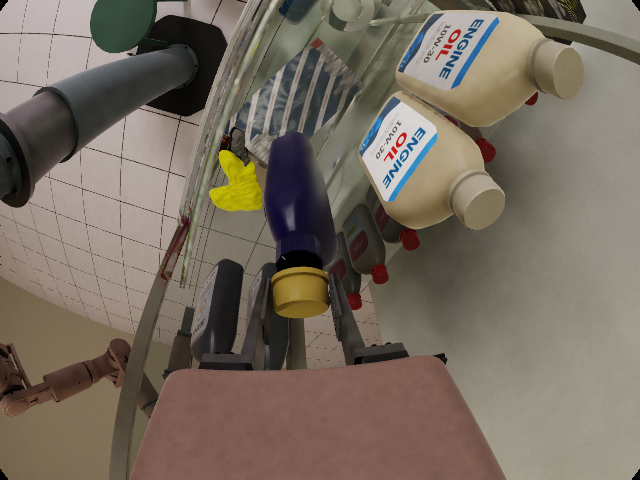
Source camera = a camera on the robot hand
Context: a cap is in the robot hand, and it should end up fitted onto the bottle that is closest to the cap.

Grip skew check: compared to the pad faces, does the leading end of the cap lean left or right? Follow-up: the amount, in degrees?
0 degrees
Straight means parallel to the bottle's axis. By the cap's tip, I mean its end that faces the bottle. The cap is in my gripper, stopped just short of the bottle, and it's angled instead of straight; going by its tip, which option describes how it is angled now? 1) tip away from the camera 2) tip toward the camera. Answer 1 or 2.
2
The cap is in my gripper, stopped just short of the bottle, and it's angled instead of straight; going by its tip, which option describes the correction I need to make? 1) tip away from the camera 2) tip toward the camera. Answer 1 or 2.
1
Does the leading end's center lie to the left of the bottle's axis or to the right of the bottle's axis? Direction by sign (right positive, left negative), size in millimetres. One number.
-0.2
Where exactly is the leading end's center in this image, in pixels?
[299, 280]
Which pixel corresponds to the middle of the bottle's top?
[299, 266]
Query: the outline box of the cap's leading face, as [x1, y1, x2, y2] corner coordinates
[271, 266, 328, 292]
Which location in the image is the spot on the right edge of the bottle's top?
[323, 265]
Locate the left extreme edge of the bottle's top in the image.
[275, 267]
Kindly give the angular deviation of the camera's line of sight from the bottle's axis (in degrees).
48
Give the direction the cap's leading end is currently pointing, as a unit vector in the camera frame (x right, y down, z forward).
[-0.09, -0.82, 0.56]
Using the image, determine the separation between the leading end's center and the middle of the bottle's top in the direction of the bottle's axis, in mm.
15.0
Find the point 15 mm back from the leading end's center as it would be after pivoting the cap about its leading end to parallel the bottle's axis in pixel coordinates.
[300, 295]
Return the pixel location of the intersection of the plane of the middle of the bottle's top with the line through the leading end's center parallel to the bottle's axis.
[299, 266]
